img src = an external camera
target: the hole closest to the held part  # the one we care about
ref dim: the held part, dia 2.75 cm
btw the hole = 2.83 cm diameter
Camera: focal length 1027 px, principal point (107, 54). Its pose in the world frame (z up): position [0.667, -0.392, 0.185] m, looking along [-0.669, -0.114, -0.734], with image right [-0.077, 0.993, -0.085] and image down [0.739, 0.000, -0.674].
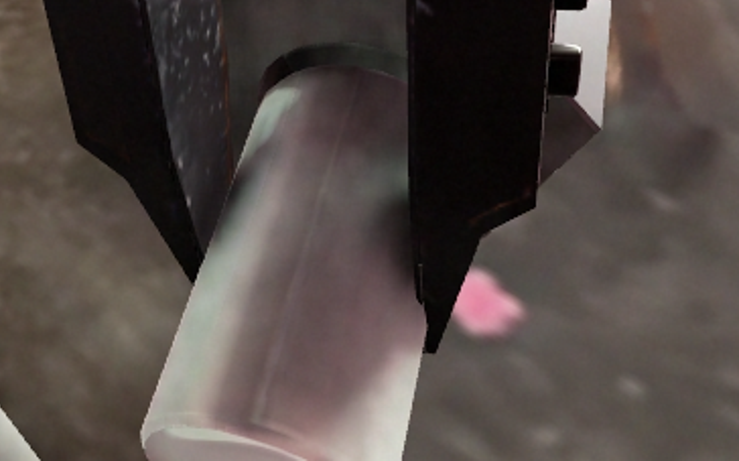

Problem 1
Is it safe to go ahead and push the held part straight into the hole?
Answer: No. Move the held part 1 mm left and 1 mm towards the camera. Then push it straight in.
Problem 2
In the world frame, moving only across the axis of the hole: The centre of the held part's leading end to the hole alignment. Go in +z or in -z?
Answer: +z
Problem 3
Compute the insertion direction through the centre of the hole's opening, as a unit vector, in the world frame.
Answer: [-0.96, 0.28, 0.00]
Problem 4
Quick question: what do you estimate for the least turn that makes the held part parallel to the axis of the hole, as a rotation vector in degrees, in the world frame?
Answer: [0, 0, 0]
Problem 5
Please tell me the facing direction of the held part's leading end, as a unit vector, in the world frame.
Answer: [-0.96, 0.29, 0.00]
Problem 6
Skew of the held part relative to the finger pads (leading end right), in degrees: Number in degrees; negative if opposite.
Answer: 1
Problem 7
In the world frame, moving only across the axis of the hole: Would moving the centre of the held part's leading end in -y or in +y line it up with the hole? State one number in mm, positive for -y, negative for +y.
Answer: 0
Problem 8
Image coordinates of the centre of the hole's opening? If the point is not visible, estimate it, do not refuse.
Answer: (357, 115)
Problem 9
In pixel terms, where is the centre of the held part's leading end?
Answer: (357, 130)
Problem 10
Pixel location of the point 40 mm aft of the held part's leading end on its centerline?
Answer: (284, 391)
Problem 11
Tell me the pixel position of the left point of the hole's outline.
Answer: (257, 88)
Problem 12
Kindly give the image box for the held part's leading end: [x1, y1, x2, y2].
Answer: [261, 60, 461, 192]
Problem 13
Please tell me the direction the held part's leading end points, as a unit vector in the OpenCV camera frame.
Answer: [0.36, -0.71, 0.61]
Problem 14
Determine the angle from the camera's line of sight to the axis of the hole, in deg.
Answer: 51 degrees
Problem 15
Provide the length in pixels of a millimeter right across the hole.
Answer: 7.4
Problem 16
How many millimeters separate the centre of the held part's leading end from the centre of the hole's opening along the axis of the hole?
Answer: 1 mm
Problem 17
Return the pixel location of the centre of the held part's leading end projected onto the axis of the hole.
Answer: (355, 122)
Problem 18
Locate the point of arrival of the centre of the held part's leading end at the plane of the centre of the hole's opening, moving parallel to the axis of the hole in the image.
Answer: (359, 122)
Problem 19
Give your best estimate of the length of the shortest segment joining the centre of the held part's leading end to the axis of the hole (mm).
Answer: 2 mm
